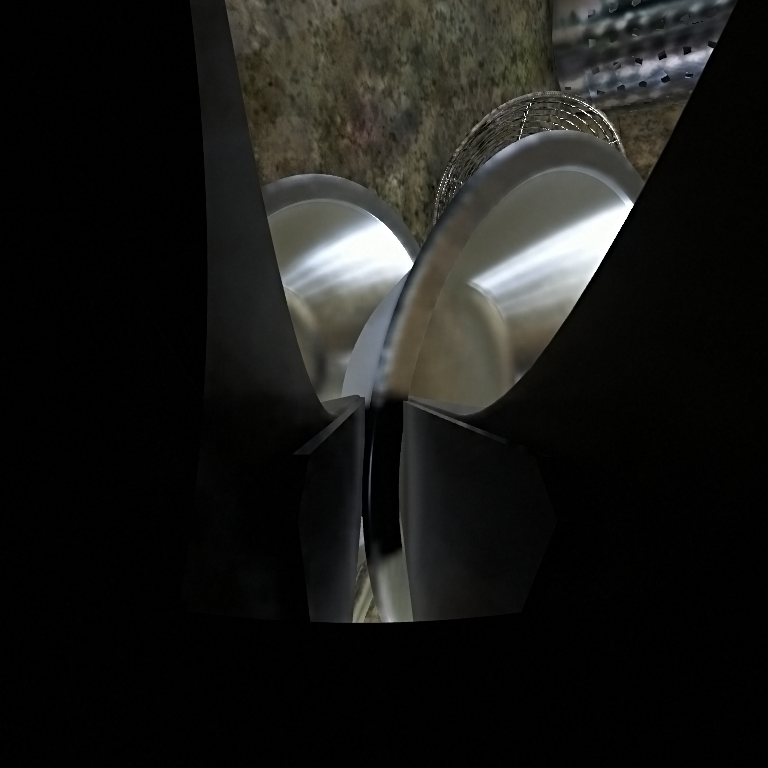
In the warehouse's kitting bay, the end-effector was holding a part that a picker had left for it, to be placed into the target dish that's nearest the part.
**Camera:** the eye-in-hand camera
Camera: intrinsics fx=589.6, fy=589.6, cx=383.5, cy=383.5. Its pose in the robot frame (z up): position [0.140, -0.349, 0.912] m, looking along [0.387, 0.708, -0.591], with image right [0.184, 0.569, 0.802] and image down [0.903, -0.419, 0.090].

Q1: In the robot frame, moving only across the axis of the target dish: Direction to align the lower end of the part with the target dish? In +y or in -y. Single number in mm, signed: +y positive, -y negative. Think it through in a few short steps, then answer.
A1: Move down in the image ≈ -0.8 mm, along [0.87, -0.50, 0.00]
Move away from the camera ≈ 0.8 mm, along [0.50, 0.87, 0.00]
y: -0.8 × -0.5 + 0.8 × 0.87 = 1.1 mm
=> 1.1

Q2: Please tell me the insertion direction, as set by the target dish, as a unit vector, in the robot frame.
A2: [0.00, 0.00, -1.00]

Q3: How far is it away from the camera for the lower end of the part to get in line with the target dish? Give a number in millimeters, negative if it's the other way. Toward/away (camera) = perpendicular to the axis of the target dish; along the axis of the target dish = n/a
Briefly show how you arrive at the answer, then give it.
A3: Leading end at (430, 400), target dish at (342, 387)
Gap along the axis ≈ 36.8 mm
Pushed straight in, it lands at (340, 389)
Its miss has a component of 1.6 px toward the camera
Scale that way ≈ 1.86 px/mm
Offset = 1.6 / 1.86 = 0.9 mm
=> 0.9

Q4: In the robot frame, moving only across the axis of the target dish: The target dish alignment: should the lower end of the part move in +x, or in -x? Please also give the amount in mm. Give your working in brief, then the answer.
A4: Move down in the image ≈ -0.8 mm, along [0.87, -0.50, 0.00]
Move away from the camera ≈ 0.8 mm, along [0.50, 0.87, 0.00]
x: -0.8 × 0.87 + 0.8 × 0.5 = -0.3 mm
=> -x, 0.3 mm

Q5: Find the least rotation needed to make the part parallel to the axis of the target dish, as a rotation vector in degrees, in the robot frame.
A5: [-9, 2, 0]

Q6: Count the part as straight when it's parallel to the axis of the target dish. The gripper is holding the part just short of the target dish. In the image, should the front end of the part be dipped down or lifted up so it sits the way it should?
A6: down

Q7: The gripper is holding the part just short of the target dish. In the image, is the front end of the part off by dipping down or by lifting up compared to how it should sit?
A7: up

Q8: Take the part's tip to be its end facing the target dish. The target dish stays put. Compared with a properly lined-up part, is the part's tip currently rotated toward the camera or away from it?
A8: The tip is rotated 9° away from the camera.

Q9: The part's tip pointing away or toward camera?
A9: away
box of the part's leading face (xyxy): [338, 279, 500, 518]
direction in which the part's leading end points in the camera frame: [-0.70, -0.13, 0.70]
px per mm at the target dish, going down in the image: 2.9
